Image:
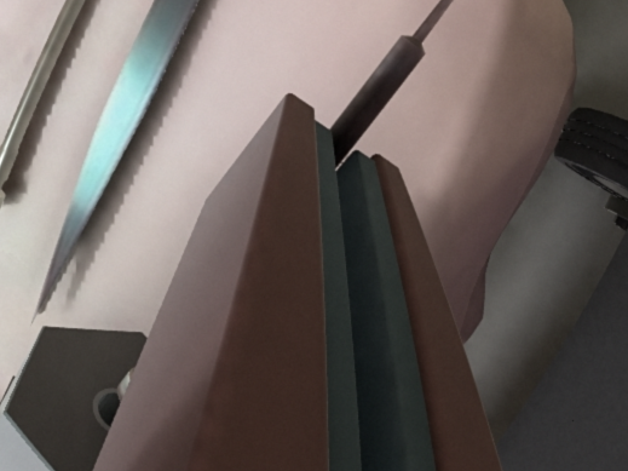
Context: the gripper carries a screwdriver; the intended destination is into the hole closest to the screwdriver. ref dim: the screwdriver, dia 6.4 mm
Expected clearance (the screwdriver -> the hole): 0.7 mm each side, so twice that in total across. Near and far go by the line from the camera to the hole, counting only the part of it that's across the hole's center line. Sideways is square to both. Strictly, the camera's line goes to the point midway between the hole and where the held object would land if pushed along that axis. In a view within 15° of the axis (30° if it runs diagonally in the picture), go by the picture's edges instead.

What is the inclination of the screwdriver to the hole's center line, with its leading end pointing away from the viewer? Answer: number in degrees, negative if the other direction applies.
-10

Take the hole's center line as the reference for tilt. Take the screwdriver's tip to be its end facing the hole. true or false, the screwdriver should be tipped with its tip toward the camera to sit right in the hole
false

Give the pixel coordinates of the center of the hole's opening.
(118, 411)

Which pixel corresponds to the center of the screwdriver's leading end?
(131, 399)

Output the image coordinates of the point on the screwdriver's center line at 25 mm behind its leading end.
(213, 299)

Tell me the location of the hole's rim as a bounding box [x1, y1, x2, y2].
[97, 392, 139, 431]

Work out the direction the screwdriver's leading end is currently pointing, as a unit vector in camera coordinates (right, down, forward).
[-0.57, 0.76, 0.32]

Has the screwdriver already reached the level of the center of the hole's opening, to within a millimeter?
no

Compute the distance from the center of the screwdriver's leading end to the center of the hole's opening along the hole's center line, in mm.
4.7

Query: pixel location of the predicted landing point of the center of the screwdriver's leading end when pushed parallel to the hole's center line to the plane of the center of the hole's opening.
(120, 412)

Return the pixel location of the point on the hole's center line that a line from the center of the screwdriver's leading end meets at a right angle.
(129, 398)
